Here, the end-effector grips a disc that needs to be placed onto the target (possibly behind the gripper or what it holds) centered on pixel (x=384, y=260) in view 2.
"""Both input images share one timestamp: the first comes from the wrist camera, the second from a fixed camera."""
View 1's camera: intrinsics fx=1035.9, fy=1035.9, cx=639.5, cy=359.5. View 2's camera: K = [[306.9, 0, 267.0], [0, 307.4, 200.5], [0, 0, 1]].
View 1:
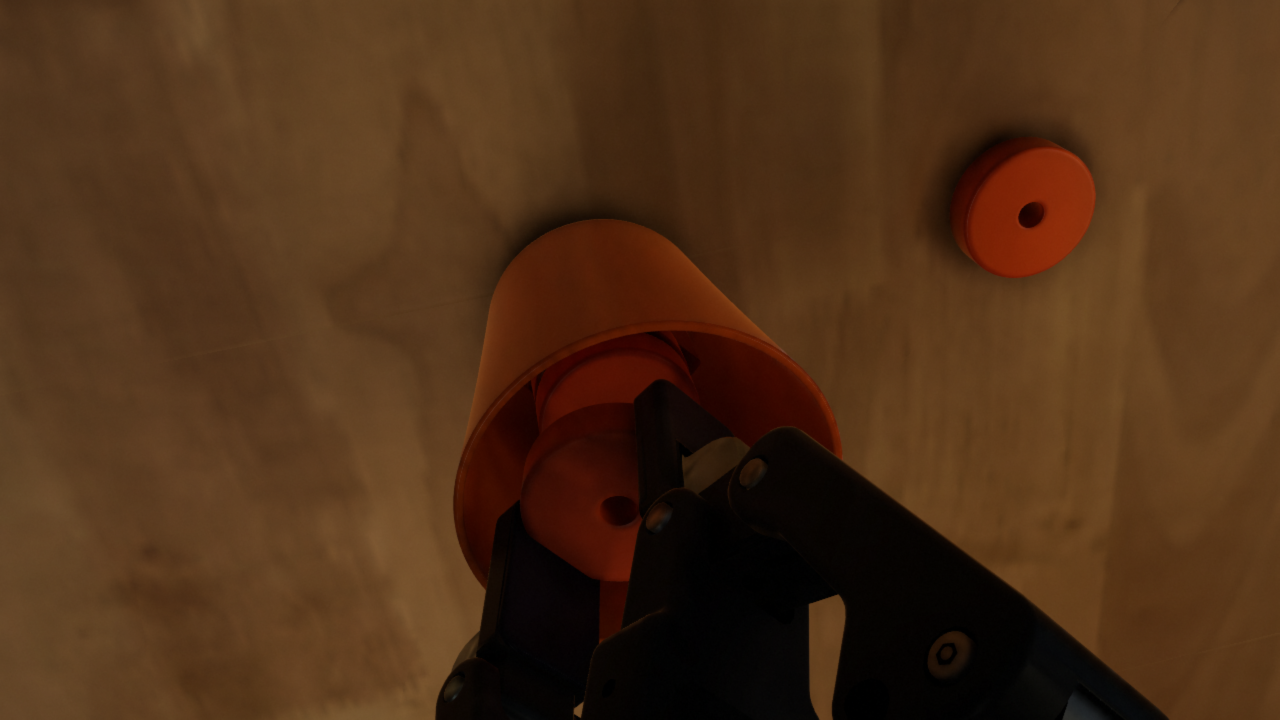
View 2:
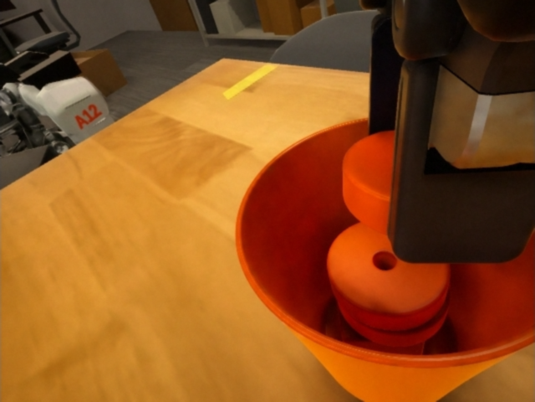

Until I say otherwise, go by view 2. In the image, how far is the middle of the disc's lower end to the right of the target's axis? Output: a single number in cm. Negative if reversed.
+0.8

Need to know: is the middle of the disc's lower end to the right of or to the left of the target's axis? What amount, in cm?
0.8 cm right

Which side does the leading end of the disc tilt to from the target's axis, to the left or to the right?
Left

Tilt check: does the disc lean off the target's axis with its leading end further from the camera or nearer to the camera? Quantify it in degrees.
9° nearer

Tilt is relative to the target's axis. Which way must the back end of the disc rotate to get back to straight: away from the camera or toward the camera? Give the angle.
Toward the camera, 9°
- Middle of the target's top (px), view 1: (621,422)
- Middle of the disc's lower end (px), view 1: (618,478)
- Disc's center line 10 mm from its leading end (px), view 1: (618,511)
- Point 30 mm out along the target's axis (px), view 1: (645,502)
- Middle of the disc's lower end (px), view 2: (419,193)
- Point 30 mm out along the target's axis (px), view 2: (384,193)
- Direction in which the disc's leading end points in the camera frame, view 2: [0.15, 0.80, 0.58]
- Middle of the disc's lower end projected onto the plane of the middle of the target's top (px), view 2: (412,262)
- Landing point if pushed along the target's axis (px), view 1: (597,400)
